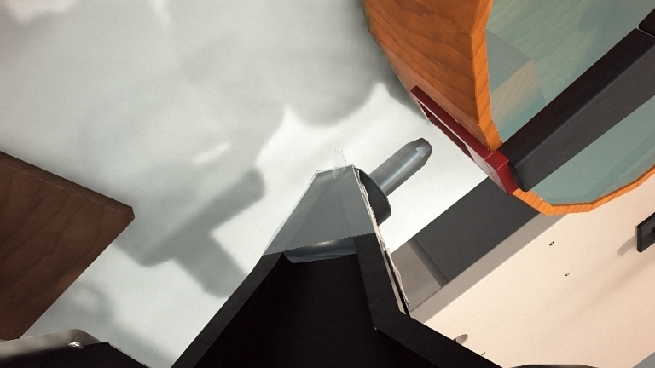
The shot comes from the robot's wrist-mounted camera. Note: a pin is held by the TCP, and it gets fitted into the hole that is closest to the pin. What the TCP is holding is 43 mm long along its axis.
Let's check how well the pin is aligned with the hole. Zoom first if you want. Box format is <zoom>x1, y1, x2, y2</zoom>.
<zoom>340, 40, 550, 250</zoom>
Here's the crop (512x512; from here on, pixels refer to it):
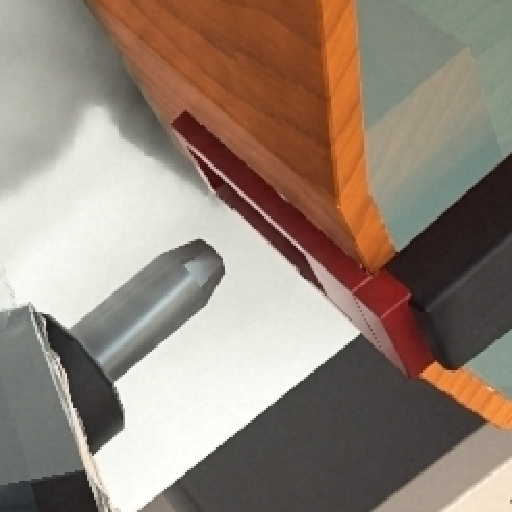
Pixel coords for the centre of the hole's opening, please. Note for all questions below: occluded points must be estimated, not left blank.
(256, 218)
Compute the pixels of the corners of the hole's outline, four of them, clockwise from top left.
(190, 147), (301, 252), (325, 293), (216, 189)
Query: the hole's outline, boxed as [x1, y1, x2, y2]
[190, 147, 325, 293]
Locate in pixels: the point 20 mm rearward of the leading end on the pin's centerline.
(86, 358)
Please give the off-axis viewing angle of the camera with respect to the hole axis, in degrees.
83°
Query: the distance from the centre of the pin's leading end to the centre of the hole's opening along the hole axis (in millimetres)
8.5 mm
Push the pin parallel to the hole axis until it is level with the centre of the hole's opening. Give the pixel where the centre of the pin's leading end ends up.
(266, 208)
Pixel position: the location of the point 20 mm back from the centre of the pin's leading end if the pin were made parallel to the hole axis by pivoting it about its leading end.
(82, 362)
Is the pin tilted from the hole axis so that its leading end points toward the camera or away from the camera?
Away
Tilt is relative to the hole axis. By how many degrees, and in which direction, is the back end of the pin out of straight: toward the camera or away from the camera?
18°, toward the camera
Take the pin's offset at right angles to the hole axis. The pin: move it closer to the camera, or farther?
Farther
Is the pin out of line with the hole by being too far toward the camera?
Yes
